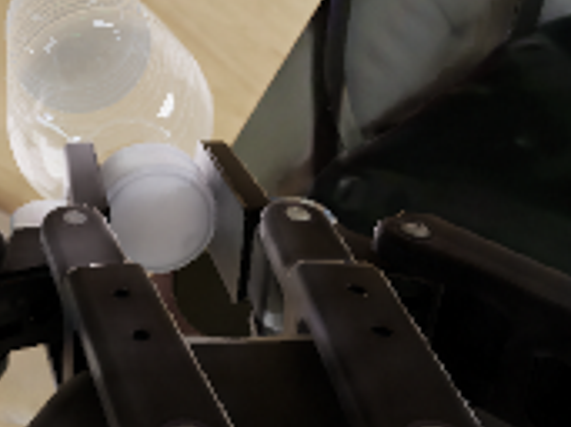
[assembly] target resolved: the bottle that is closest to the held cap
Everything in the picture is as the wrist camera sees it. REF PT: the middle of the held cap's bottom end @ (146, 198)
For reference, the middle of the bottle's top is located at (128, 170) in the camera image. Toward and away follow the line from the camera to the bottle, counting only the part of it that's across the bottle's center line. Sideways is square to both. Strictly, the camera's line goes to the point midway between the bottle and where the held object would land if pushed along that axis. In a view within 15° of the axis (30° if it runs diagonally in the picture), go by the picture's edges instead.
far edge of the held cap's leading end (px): (166, 247)
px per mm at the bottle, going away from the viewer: 3.6
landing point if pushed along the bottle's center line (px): (136, 173)
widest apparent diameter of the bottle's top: 109 px
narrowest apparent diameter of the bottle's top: 98 px
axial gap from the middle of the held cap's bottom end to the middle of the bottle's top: 14 mm

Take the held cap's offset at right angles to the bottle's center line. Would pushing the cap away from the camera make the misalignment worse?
Yes

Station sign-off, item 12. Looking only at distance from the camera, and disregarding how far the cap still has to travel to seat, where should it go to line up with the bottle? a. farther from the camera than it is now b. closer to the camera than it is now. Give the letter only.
b
